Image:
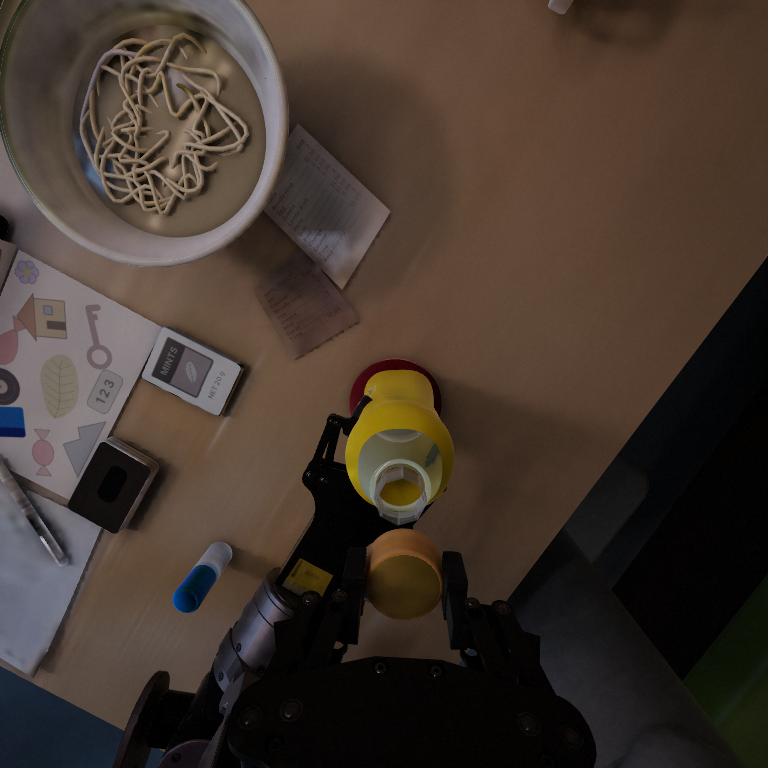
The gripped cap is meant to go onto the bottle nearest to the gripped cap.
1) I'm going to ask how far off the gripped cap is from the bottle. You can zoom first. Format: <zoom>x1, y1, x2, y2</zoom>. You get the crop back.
<zoom>290, 390, 510, 610</zoom>
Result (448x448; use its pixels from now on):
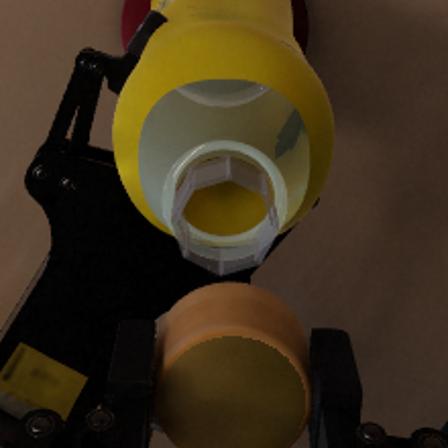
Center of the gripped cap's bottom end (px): (231, 350)
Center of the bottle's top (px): (225, 225)
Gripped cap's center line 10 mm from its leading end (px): (232, 381)
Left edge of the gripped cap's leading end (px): (155, 351)
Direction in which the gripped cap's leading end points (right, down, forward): [0.03, -0.19, 0.98]
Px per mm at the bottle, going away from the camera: 3.9
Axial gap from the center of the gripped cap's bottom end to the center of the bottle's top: 31.4 mm
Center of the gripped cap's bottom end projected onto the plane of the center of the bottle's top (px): (228, 274)

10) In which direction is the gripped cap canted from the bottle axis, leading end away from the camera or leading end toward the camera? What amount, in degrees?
Toward, 1 degree

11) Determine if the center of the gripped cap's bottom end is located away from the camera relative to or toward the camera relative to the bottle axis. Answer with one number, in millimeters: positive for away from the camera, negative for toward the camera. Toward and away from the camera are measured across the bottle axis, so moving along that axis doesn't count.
12.7
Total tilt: 1 degree
